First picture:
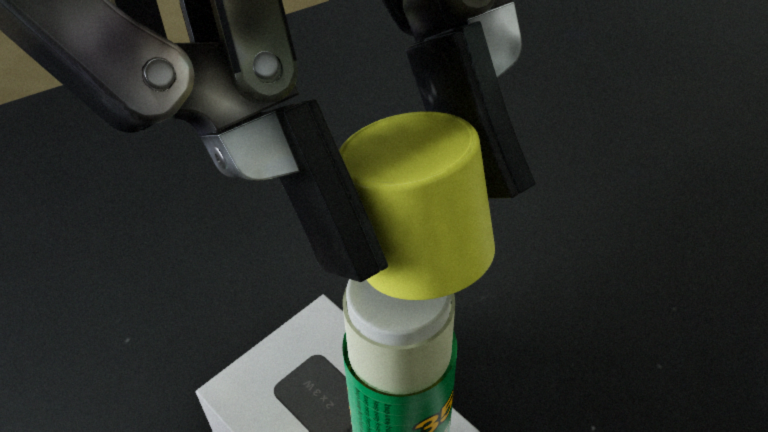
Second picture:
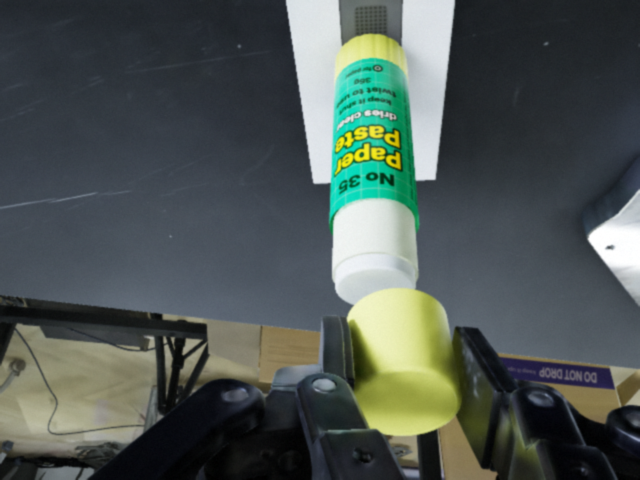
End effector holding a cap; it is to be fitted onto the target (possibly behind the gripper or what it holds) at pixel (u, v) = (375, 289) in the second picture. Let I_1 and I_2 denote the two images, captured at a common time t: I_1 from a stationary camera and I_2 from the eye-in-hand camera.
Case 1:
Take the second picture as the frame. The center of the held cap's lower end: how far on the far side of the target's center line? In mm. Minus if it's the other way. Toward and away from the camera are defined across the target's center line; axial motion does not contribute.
3.5
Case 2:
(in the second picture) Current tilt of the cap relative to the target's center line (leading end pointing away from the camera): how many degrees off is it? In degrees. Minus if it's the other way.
16
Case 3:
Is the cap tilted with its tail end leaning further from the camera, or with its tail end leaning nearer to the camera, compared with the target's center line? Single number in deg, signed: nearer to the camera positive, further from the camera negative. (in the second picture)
16
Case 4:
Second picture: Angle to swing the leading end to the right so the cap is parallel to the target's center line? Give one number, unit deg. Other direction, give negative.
2
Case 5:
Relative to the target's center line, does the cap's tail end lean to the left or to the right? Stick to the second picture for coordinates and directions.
Right
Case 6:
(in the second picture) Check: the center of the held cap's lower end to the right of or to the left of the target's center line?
Right
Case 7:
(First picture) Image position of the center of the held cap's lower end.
[427, 254]
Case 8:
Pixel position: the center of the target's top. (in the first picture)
[398, 288]
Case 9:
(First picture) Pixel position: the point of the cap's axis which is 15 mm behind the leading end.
[416, 201]
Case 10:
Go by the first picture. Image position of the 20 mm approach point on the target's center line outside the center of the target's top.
[397, 233]
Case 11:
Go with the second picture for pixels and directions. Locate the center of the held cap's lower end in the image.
[396, 324]
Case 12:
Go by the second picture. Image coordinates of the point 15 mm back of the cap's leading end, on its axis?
[400, 363]
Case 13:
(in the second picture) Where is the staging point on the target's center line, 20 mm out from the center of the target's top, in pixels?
[376, 349]
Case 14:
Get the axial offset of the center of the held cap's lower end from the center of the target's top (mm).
10.1 mm
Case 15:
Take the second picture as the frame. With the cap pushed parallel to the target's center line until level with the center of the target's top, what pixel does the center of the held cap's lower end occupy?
[395, 295]
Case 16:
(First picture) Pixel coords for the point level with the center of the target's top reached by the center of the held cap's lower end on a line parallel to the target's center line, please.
[427, 281]
